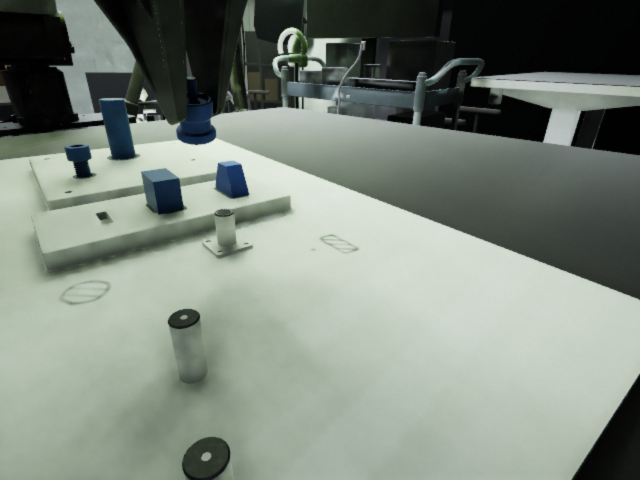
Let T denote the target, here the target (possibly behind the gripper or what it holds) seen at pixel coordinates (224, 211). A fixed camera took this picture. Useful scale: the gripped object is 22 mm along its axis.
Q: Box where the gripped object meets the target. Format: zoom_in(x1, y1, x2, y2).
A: zoom_in(110, 60, 320, 270)
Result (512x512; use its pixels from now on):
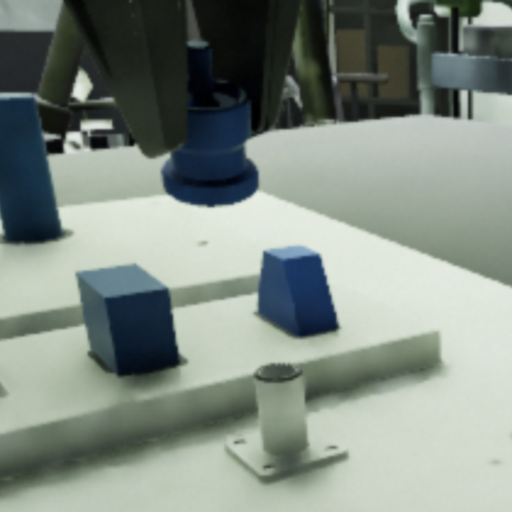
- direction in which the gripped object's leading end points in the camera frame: [-0.12, 0.76, 0.64]
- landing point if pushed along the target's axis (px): [235, 376]
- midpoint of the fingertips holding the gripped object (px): [216, 141]

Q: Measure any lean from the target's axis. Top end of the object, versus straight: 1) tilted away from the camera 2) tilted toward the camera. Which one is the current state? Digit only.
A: 2

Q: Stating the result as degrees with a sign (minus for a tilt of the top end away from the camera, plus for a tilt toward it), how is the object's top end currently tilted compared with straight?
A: +15.1°
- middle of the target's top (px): [278, 370]
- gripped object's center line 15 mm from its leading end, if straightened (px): [199, 87]

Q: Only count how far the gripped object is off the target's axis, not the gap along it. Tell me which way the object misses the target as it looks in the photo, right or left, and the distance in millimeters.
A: Left, 7.4 millimeters

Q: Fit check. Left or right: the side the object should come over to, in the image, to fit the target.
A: Right
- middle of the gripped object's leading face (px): [211, 187]
